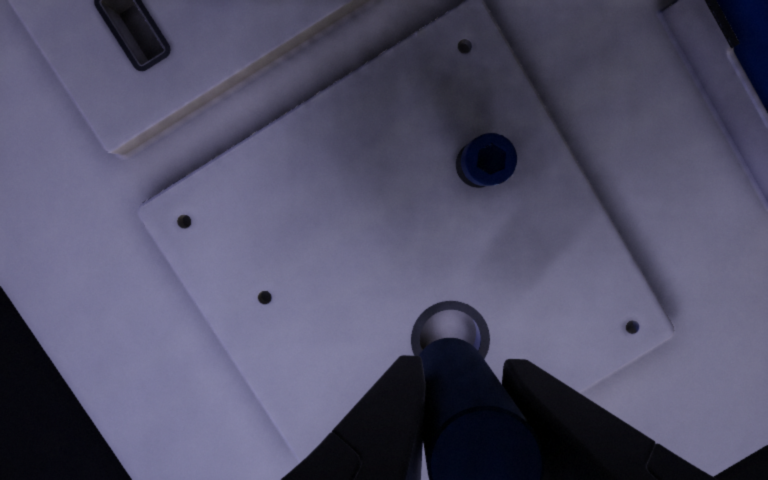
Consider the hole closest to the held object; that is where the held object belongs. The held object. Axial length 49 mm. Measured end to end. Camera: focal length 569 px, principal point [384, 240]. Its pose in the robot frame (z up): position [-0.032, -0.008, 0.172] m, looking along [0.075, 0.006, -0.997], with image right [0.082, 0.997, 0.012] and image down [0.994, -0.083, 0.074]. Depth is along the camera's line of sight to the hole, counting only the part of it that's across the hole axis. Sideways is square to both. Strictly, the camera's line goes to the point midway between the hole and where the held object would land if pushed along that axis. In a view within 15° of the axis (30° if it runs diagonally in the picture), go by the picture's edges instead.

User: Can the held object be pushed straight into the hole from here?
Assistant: Not yet. Swing the held object's rear end 3° away from the viewer, pivoting on its leading end. Shift the held object 4 mm to the right and 2 mm away from the viewer. Then slide it straight in.
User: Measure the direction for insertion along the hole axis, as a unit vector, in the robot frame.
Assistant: [0.00, 0.00, -1.00]
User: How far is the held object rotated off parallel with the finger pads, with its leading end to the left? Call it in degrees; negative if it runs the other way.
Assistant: 0
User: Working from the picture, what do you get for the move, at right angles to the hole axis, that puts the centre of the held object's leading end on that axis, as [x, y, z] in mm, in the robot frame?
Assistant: [1.0, 4.3, 0.0]
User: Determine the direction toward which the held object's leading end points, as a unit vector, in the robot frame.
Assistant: [0.05, 0.02, -1.00]
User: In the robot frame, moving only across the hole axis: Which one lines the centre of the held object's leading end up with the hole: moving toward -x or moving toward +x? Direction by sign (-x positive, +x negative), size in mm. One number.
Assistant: -1
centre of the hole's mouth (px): [450, 339]
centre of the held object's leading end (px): [449, 373]
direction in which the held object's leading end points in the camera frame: [0.01, -0.02, 1.00]
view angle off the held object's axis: 15°
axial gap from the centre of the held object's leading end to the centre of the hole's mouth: 32 mm
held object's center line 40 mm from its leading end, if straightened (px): [483, 453]
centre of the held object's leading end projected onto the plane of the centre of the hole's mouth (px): [434, 337]
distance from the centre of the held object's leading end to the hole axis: 4 mm
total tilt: 3°
